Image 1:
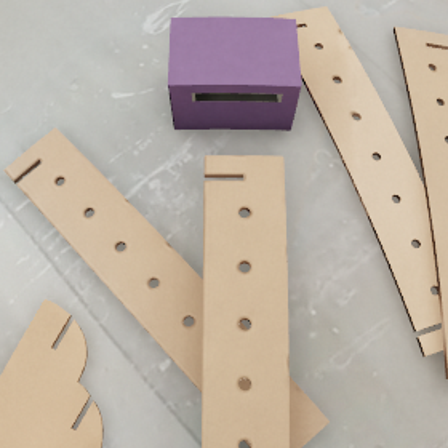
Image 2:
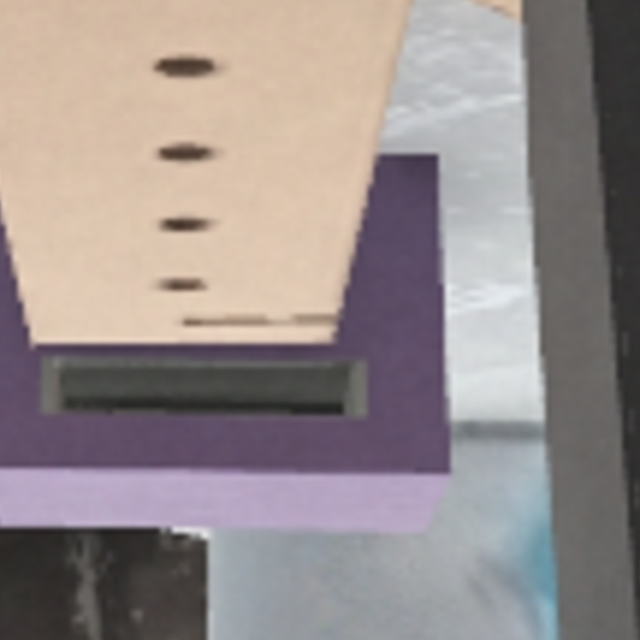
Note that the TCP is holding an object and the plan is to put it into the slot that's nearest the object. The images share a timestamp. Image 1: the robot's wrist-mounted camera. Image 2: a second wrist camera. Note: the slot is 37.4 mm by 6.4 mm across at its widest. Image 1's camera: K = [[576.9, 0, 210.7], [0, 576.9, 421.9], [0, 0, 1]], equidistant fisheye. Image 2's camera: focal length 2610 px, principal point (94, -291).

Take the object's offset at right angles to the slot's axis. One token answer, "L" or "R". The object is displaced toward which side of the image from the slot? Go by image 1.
R

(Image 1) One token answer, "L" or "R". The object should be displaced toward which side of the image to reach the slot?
L

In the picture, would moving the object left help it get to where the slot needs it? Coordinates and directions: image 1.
Yes
